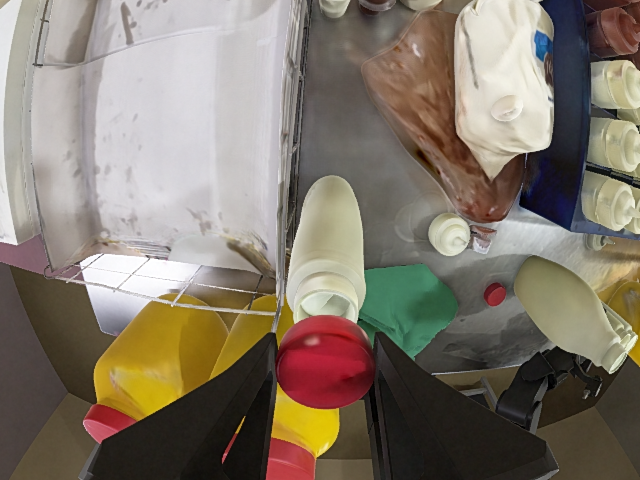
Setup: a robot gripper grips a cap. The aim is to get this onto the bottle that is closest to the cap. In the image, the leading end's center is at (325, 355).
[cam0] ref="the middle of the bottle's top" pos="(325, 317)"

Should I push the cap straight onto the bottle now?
Not yet. Swing the cap's back end 10 degrees to the far side, pivoting on its leading end. Move the cap 2.2 mm to the far side. Then push it straight on.
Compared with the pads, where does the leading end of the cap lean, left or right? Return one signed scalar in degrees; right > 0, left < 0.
0
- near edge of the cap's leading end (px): (326, 314)
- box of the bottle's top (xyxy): [292, 289, 358, 341]
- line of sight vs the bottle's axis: 36 degrees
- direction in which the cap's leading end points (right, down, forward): [0.03, -0.18, 0.98]
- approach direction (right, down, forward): [0.02, -0.36, 0.93]
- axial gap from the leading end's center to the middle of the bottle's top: 29.9 mm
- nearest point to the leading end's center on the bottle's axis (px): (325, 359)
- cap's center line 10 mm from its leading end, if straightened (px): (325, 373)
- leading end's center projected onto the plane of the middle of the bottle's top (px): (325, 313)
